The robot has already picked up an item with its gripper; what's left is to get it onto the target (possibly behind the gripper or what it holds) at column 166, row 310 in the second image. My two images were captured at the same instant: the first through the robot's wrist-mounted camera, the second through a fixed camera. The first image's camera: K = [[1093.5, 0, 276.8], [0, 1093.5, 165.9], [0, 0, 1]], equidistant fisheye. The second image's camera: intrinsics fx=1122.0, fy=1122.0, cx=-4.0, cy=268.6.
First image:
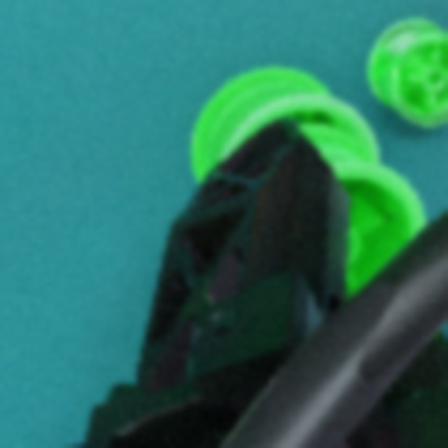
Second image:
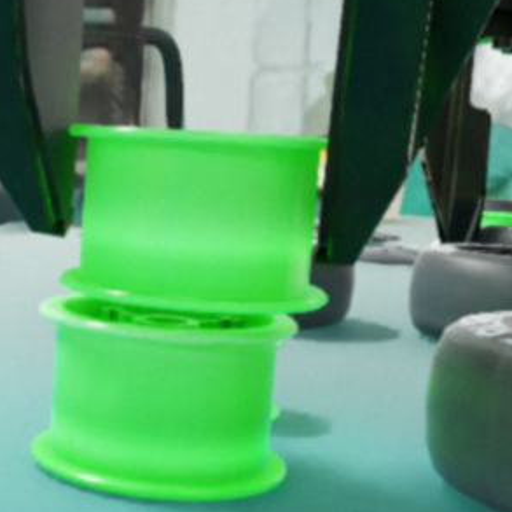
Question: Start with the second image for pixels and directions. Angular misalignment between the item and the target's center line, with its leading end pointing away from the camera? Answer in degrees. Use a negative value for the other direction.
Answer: 1
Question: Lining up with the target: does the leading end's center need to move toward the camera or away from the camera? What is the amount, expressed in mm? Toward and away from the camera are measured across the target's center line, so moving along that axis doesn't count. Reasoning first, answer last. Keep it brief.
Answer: The second image: leading end at (190, 292), target at (166, 310)
The first image: leading end at (302, 206), target at (301, 178)
Let g be the gap along the axis, d the offset away from the second image's camera, and s the offset to the right in the second image
s ≈ 2.9 mm
In the second image it looks 2.6 mm out along the axis: 0.99 g + 0.14 d = 2.6
In the first image it looks -3.6 mm across the axis (right is positive): 1.0 d - 0.05 s = -3.6
Solving: g = 3.1 mm, d = -3.5 mm
Answer: Away, 3.5 mm
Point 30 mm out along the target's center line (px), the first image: (361, 240)
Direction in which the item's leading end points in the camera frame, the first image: [-0.32, -0.36, 0.88]
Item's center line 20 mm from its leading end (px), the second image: (202, 136)
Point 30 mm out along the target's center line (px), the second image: (182, 82)
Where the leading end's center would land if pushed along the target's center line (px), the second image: (188, 316)
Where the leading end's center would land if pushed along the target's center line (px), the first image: (296, 200)
